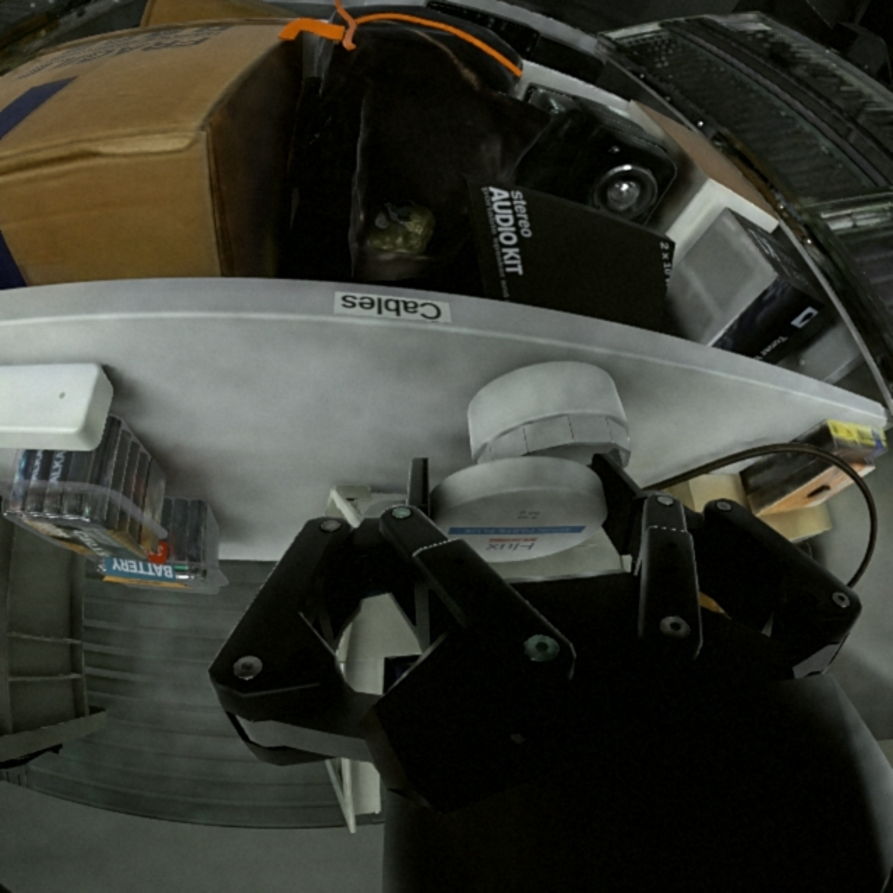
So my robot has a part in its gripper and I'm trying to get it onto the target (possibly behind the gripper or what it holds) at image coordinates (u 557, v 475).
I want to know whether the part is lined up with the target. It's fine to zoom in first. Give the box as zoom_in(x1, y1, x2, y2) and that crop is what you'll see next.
zoom_in(280, 260, 740, 720)
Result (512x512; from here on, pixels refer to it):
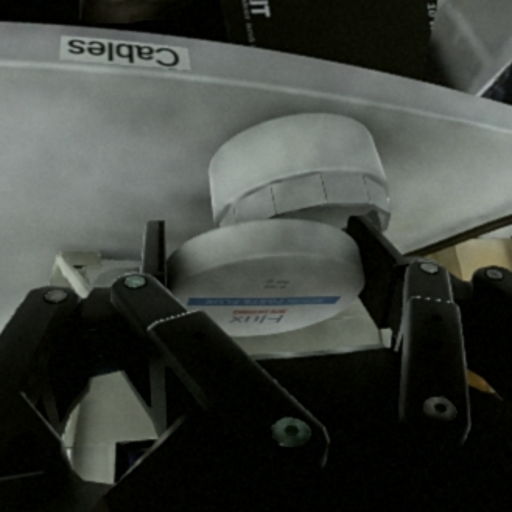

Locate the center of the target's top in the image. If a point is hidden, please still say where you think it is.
[309, 239]

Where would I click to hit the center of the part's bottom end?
[260, 268]

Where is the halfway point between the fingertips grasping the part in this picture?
[255, 237]

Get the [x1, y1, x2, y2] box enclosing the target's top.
[225, 202, 390, 267]

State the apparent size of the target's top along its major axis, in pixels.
169

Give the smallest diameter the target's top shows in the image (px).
55

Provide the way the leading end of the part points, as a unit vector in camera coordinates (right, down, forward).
[-0.04, -0.83, 0.55]

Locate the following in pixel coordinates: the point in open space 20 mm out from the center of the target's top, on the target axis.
[320, 297]

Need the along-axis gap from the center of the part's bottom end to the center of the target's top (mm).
7.8

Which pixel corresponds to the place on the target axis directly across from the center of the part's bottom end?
[313, 261]

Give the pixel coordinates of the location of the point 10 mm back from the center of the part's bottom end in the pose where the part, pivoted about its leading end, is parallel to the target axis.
[265, 298]

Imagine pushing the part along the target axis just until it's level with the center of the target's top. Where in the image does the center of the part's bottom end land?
[257, 246]

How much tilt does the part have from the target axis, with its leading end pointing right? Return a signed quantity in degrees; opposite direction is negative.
1

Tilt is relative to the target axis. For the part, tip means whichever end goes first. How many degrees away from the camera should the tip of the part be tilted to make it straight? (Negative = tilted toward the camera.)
-9°

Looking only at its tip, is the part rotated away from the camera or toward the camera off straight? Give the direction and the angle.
Away from the camera, 9°

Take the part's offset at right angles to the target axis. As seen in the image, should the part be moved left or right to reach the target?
Right

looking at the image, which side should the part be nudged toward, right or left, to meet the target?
right
